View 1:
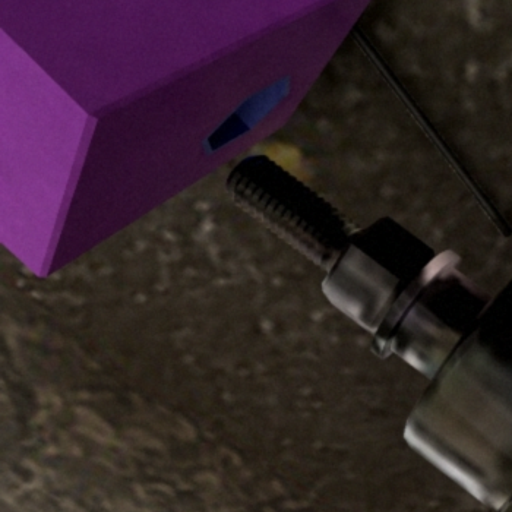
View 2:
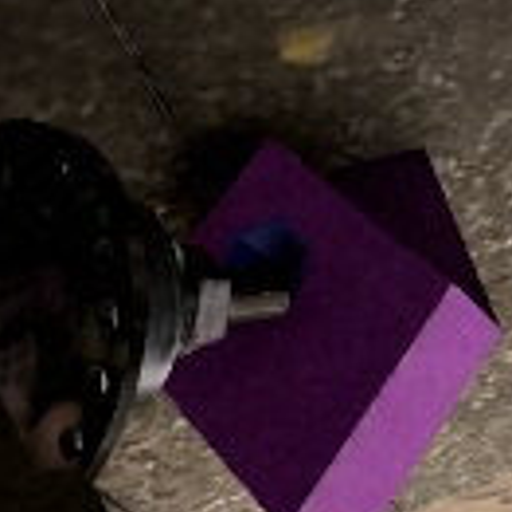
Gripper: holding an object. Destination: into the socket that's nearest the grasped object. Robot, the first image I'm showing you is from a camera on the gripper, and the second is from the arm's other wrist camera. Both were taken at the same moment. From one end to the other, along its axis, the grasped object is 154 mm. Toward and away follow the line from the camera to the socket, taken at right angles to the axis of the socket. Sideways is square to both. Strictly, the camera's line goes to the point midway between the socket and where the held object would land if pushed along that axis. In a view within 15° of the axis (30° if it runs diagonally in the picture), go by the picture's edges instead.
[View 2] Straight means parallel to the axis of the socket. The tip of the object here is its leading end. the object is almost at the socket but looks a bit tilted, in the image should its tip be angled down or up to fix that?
its tip should be angled down.
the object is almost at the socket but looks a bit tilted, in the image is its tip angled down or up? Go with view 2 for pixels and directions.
its tip is angled up.
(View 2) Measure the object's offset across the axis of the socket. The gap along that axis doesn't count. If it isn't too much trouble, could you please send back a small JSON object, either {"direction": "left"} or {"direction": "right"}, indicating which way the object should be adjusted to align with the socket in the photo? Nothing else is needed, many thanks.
{"direction": "left"}
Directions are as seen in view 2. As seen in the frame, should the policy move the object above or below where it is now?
Above
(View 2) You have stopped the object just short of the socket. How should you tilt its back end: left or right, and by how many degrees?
Right, 11°
